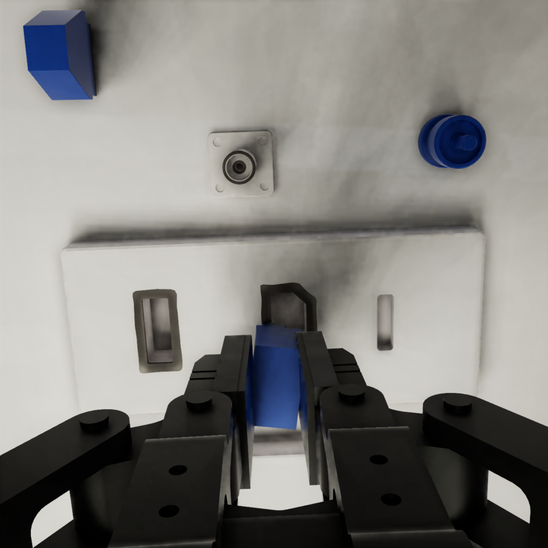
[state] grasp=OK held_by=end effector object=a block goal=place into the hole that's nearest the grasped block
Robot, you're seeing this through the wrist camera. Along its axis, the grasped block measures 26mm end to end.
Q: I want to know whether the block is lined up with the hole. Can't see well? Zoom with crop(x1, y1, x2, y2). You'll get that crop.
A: crop(190, 230, 360, 400)
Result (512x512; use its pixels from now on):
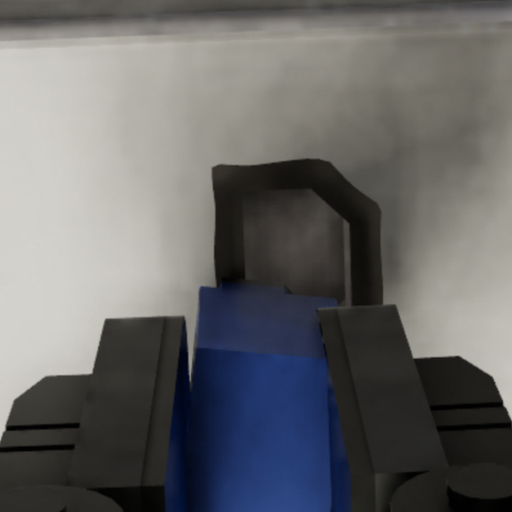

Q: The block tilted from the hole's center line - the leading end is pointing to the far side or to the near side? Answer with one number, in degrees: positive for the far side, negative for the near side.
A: 1

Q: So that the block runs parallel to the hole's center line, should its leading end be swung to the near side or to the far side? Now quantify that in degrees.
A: near side, 1°

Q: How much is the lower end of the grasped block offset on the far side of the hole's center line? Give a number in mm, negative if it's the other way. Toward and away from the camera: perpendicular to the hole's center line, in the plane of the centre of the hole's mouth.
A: 7.1

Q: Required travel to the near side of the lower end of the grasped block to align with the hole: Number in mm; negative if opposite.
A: 7.1

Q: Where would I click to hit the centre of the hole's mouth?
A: (298, 285)

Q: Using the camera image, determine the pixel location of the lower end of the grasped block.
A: (254, 363)

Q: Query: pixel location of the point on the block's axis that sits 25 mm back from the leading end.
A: (258, 470)

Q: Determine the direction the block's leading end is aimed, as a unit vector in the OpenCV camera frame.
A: [-0.01, -0.22, 0.98]

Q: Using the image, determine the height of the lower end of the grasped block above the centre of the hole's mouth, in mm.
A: 0.7 mm

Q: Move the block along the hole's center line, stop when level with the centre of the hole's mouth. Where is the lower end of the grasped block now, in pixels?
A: (254, 361)
